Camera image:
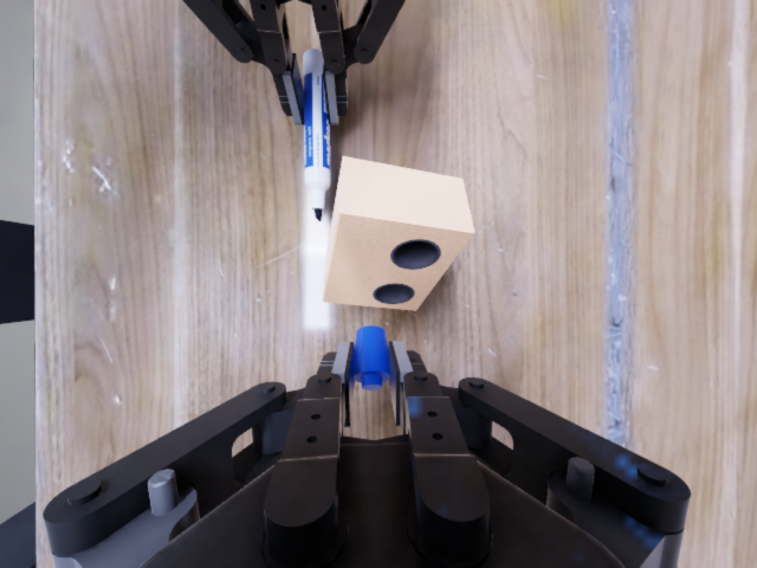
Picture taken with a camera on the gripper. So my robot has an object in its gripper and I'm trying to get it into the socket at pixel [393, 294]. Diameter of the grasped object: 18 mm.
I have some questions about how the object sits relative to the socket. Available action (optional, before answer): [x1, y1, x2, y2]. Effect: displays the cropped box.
[270, 220, 480, 430]
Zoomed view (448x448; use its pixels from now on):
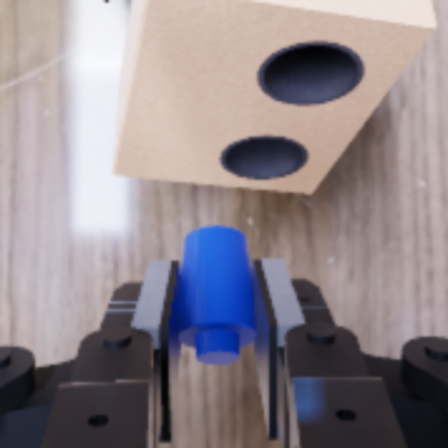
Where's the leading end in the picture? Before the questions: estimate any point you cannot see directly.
(215, 240)
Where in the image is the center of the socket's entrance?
(264, 158)
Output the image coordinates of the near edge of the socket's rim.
(264, 138)
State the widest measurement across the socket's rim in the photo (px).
78 px
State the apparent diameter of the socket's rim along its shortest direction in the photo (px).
39 px
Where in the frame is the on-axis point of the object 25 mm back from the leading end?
(217, 343)
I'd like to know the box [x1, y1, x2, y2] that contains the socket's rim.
[224, 138, 303, 177]
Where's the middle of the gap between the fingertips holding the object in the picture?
(216, 313)
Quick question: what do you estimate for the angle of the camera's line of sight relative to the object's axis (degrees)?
63°
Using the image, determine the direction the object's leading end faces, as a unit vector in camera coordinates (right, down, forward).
[-0.03, -0.82, 0.58]
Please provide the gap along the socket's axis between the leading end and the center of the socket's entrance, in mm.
25.9 mm
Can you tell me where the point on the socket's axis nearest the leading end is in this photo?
(268, 249)
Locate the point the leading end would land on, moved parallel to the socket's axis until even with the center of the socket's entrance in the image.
(214, 147)
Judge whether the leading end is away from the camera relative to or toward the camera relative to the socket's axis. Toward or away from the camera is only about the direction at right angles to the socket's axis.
Toward
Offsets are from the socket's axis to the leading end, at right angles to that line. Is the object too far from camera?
No
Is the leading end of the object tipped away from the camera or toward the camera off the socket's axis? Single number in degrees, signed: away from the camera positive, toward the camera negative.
4
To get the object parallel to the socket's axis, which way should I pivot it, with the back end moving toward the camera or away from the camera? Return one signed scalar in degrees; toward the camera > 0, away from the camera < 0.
-4
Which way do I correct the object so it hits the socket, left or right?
right
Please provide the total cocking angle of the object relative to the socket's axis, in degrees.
4°
